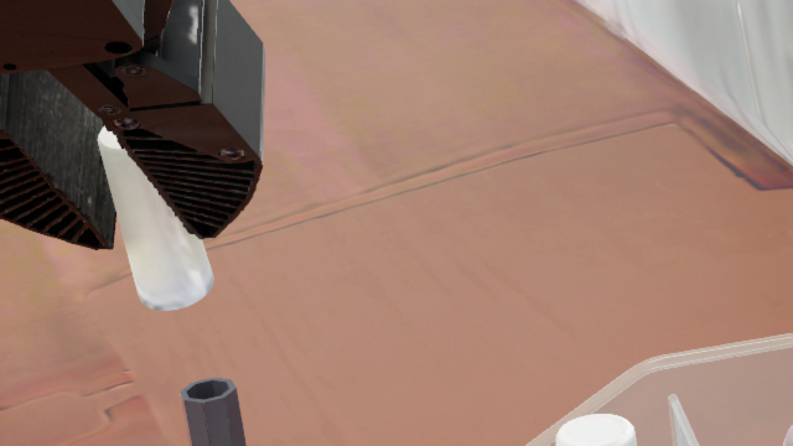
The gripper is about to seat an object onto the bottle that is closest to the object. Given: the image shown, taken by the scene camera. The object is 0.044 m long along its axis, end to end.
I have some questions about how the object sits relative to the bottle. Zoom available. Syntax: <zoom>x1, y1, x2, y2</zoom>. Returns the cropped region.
<zoom>0, 16, 430, 446</zoom>
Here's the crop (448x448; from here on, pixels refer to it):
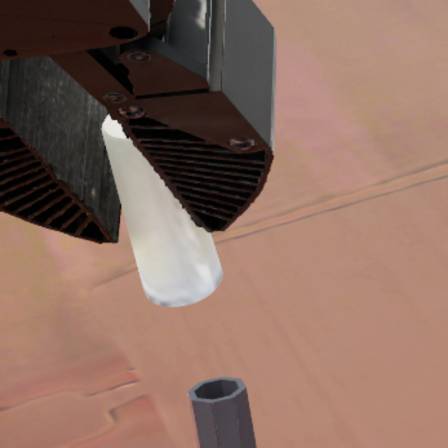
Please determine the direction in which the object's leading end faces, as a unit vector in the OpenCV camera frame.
[0.19, 0.79, 0.58]
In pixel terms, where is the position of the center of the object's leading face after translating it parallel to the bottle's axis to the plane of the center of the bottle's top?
[202, 385]
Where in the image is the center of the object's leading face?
[183, 281]
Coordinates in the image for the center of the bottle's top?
[216, 389]
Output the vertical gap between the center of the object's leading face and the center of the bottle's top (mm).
24.9
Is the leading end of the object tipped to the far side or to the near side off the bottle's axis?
far side
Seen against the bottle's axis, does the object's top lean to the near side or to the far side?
near side
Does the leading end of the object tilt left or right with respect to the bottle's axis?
right
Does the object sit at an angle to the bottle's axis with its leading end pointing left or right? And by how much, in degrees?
5° right
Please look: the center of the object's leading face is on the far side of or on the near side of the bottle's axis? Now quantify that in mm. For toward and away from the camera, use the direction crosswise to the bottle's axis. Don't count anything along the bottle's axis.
3.5 mm to the far side
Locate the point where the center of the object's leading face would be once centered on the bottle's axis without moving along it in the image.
[198, 284]
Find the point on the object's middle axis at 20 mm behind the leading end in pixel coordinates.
[161, 208]
